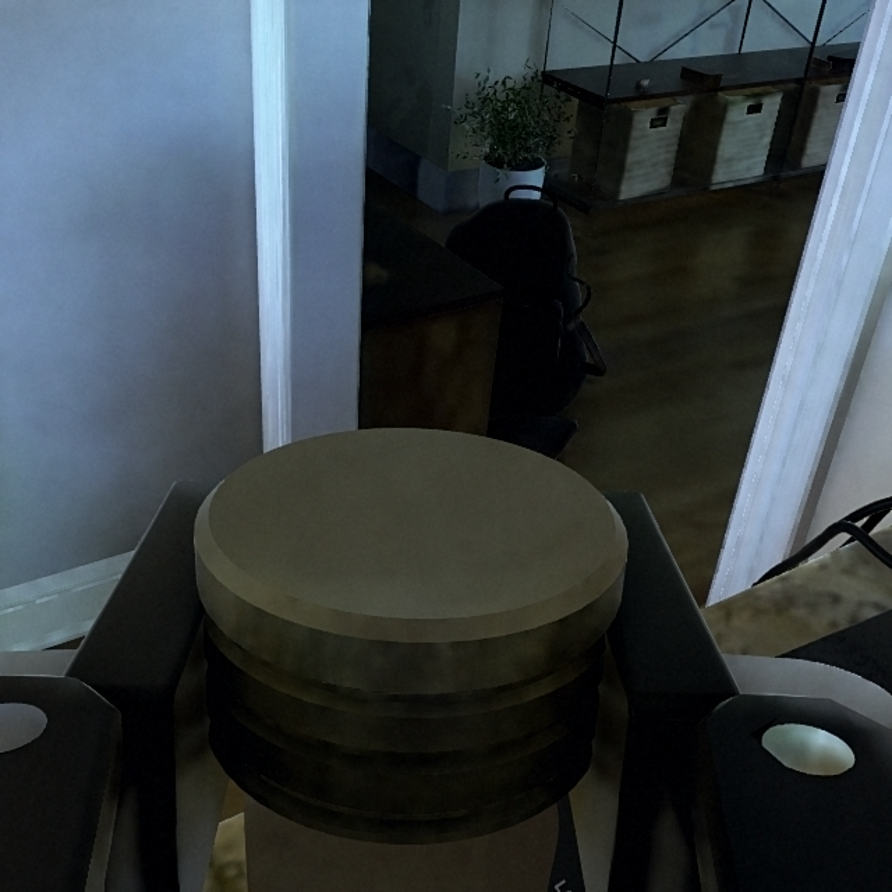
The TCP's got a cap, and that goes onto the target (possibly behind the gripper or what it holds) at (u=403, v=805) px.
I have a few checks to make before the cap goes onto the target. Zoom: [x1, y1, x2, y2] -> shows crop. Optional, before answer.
[180, 362, 710, 892]
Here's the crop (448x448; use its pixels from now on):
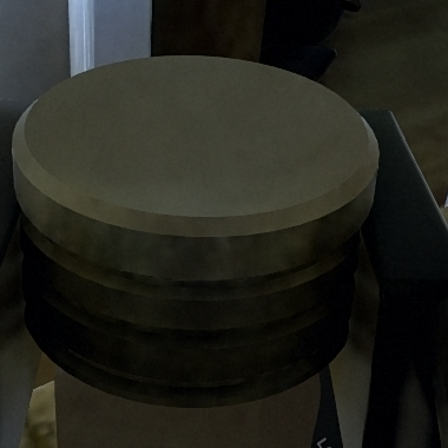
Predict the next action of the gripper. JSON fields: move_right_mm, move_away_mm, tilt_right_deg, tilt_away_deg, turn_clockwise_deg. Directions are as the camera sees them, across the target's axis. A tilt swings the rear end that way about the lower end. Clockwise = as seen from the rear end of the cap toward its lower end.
{"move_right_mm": 0.4, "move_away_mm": -3.8, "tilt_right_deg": 1, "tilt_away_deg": -9, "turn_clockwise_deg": 0}
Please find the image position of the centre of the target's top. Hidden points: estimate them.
(188, 374)
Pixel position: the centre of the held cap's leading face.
(190, 284)
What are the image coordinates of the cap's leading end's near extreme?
(180, 409)
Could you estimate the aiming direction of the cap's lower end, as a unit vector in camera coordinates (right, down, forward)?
[-0.05, 0.91, 0.41]
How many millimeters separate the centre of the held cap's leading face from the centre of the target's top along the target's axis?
8 mm
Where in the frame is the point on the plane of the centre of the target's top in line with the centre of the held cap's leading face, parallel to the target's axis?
(186, 342)
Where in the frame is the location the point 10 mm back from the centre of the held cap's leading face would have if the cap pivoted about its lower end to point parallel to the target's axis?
(196, 203)
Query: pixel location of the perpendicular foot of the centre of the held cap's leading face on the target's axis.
(193, 316)
